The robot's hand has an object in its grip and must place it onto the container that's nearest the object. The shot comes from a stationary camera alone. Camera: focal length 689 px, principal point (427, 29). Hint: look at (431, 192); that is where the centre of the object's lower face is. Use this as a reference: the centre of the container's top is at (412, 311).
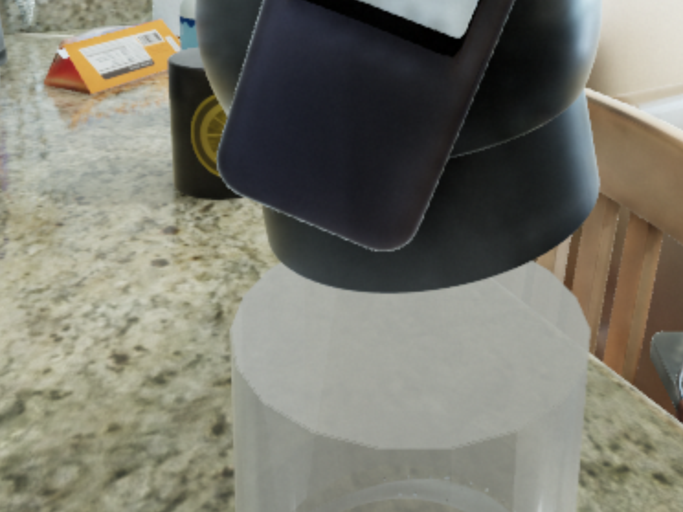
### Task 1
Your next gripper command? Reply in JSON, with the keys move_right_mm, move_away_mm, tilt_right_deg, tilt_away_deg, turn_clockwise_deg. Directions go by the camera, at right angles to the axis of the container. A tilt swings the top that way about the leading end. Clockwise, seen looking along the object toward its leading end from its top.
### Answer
{"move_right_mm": -2.1, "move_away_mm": -19.4, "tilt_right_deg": 10, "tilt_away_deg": 3, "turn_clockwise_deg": 0}

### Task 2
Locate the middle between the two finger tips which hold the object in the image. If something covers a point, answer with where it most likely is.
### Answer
(367, 128)

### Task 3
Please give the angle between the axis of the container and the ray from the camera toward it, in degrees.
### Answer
57°

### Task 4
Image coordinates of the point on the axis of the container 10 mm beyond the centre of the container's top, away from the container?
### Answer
(414, 234)

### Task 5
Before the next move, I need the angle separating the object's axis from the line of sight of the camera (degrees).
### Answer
63°

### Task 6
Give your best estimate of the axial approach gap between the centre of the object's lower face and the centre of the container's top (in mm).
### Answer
6.6 mm

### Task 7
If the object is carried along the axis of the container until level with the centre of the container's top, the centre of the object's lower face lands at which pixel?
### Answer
(430, 234)
